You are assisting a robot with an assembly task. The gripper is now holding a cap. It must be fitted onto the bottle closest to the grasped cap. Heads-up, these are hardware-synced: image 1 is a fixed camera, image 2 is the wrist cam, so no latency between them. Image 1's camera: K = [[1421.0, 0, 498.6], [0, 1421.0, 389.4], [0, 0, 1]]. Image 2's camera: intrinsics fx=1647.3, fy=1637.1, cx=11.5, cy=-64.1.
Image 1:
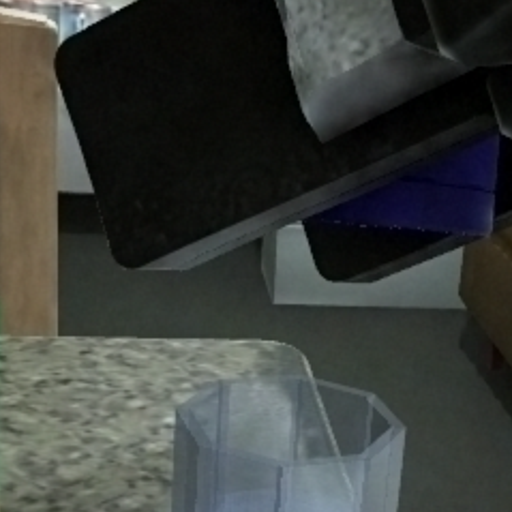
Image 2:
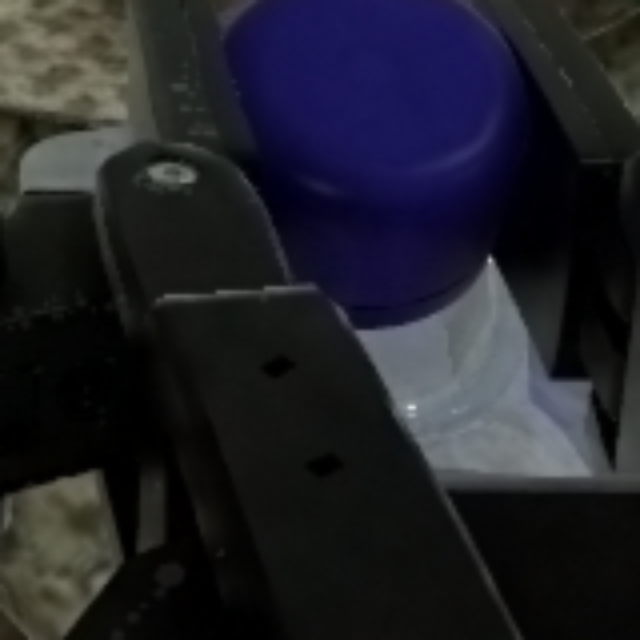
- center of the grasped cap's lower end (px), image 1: (340, 223)
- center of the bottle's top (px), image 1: (292, 417)
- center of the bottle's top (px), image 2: (374, 245)
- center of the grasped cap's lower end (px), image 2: (343, 201)
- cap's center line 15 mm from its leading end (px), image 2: (364, 108)
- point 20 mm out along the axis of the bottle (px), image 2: (356, 167)
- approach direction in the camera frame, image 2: [0.26, 0.55, 0.79]
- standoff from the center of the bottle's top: 0.0227 m
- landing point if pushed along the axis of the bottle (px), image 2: (365, 288)
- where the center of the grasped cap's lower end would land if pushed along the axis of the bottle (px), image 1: (323, 436)
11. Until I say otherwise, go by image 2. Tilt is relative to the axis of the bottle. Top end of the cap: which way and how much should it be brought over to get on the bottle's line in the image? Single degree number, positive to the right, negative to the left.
-15.0°
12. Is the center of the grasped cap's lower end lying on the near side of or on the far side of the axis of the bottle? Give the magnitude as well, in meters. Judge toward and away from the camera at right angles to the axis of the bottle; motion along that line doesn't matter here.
0.0048 m to the near side
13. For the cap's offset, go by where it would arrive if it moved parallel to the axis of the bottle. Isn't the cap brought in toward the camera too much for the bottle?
Yes
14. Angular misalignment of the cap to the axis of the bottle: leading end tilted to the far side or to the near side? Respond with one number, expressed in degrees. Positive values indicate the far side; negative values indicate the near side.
-8.2
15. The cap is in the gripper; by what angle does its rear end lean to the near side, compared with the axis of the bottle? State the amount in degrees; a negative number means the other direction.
-8.2
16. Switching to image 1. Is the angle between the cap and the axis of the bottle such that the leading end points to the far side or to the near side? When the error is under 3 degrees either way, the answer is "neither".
near side
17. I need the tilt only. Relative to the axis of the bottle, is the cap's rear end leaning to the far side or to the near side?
far side
